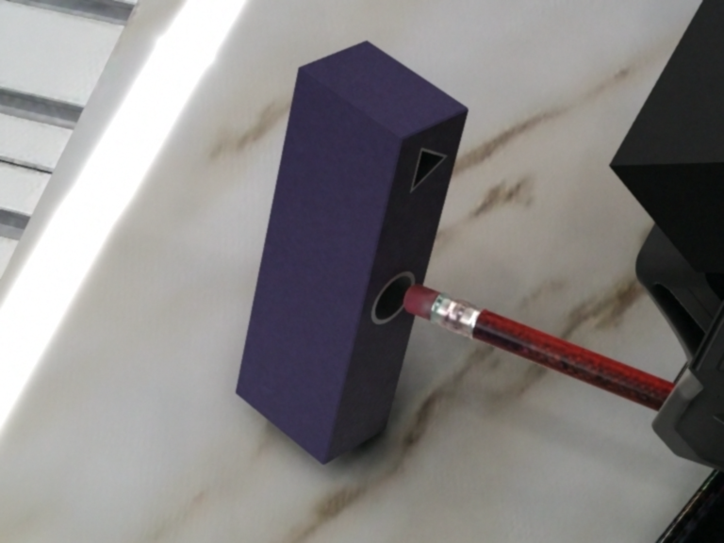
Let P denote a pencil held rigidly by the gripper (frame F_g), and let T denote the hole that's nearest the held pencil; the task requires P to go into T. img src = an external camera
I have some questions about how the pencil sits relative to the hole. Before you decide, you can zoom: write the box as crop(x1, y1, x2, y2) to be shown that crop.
crop(320, 240, 520, 440)
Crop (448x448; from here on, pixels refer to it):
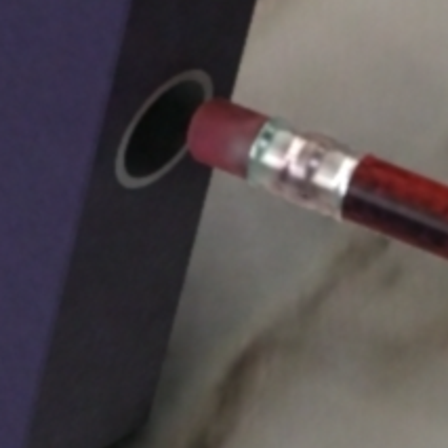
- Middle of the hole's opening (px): (164, 129)
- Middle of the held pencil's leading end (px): (200, 125)
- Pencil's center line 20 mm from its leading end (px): (363, 190)
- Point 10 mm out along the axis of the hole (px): (231, 179)
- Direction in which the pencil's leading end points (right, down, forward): [-0.86, -0.34, 0.38]
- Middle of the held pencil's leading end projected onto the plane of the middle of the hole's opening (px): (174, 106)
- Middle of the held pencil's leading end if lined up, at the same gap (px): (189, 147)
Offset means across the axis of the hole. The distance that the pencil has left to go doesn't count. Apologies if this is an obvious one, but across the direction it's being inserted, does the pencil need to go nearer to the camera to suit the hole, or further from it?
further
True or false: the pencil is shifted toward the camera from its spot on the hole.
True
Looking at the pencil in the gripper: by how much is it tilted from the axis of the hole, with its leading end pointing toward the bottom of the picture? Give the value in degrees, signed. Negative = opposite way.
14
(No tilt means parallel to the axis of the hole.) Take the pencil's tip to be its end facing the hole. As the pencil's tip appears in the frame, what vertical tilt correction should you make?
Tip tilted up
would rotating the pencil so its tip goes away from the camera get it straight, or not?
yes
